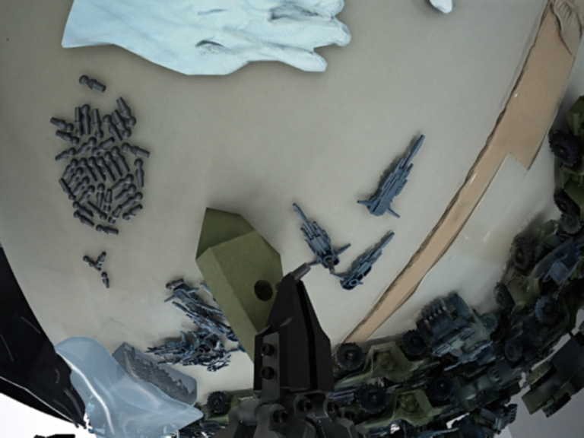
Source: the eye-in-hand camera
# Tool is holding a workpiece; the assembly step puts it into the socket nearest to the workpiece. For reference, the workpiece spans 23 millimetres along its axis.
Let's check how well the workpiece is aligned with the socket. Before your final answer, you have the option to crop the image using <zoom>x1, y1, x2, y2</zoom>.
<zoom>220, 250, 320, 350</zoom>
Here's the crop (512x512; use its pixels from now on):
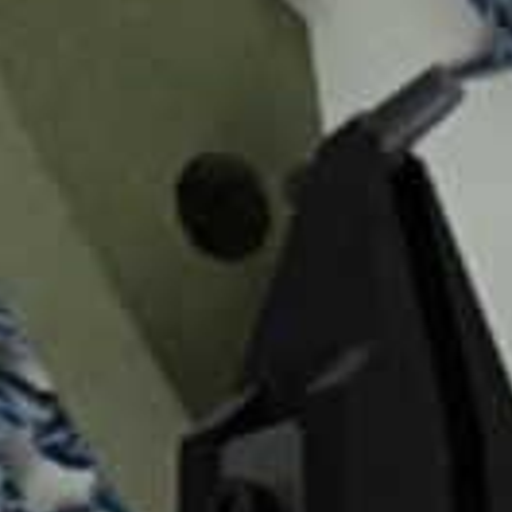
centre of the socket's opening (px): [224, 206]
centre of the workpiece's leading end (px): [291, 210]
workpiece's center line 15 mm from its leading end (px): [392, 128]
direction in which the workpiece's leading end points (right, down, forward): [-0.71, 0.65, 0.27]
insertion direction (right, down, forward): [-0.62, 0.44, 0.65]
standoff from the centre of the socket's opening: 14 mm
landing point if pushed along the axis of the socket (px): [221, 239]
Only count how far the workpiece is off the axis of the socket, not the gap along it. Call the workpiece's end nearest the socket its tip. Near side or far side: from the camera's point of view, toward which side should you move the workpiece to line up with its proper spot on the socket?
Far side
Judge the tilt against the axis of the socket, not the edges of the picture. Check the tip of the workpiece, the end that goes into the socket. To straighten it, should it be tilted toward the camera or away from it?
Away from it
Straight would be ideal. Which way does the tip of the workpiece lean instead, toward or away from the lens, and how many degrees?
Toward the lens, 22°
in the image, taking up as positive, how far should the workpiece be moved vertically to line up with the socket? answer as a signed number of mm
+3 mm
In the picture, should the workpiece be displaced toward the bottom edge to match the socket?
No
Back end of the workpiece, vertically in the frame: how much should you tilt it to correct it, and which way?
13°, down
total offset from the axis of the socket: 4 mm
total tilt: 25°
